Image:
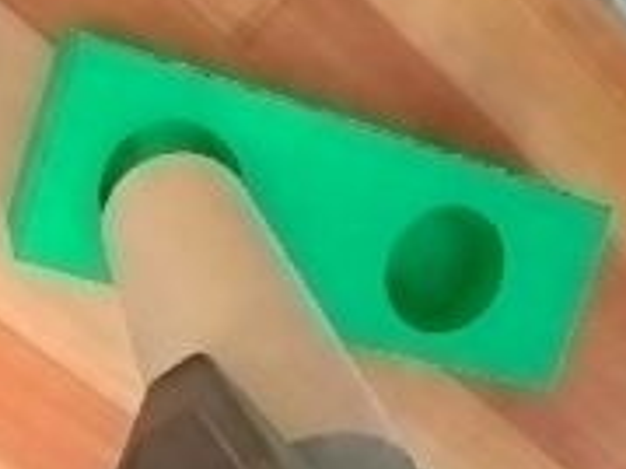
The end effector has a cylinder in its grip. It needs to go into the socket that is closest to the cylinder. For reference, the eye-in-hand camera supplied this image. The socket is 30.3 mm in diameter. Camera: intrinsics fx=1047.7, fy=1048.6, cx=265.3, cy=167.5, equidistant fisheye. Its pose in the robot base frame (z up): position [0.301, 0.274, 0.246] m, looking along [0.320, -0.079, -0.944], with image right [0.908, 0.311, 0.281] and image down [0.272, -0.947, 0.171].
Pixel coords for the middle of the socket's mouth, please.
(172, 193)
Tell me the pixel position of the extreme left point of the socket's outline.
(98, 197)
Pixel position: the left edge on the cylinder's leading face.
(101, 228)
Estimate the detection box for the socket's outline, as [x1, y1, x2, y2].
[99, 119, 243, 265]
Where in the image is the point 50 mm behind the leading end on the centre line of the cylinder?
(237, 359)
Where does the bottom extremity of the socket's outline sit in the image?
(173, 265)
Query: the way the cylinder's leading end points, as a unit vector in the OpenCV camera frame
[-0.26, -0.37, 0.89]
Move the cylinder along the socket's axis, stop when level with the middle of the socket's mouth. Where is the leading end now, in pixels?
(165, 211)
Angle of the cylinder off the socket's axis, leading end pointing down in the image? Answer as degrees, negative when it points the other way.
-12
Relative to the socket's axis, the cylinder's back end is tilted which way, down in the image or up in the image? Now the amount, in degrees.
Down, 12 deg
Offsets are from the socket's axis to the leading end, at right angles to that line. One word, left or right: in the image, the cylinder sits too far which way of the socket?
left
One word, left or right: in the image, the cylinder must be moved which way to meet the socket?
right
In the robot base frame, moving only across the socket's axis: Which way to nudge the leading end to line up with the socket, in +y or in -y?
+y
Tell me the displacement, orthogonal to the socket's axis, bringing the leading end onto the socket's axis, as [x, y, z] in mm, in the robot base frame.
[0.2, 4.0, 0.0]
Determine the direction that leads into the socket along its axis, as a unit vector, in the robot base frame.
[0.00, 0.00, -1.00]
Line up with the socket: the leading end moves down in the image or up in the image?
Up
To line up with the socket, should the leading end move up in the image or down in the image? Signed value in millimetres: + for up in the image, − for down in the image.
3.7
